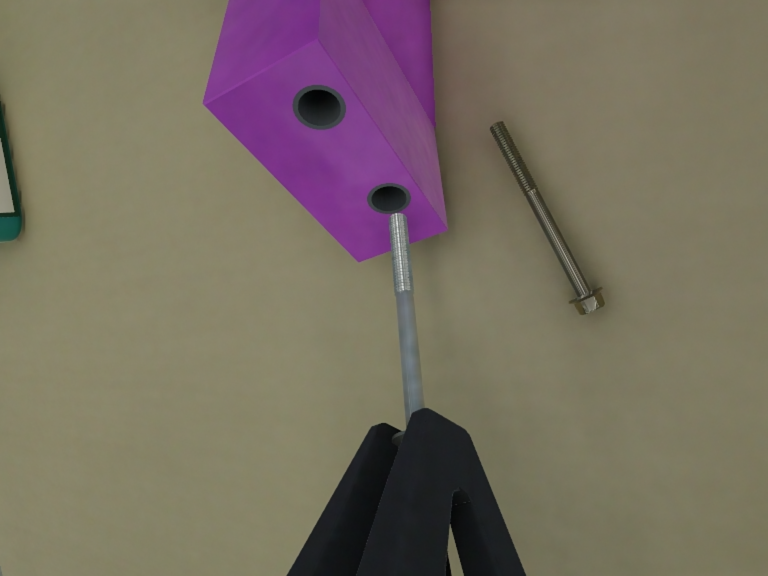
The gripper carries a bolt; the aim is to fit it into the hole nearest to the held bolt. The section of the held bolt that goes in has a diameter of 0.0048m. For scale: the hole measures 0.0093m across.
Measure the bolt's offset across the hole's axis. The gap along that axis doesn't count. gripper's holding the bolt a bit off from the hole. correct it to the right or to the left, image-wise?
to the left
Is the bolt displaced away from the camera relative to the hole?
Yes
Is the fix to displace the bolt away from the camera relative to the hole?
No
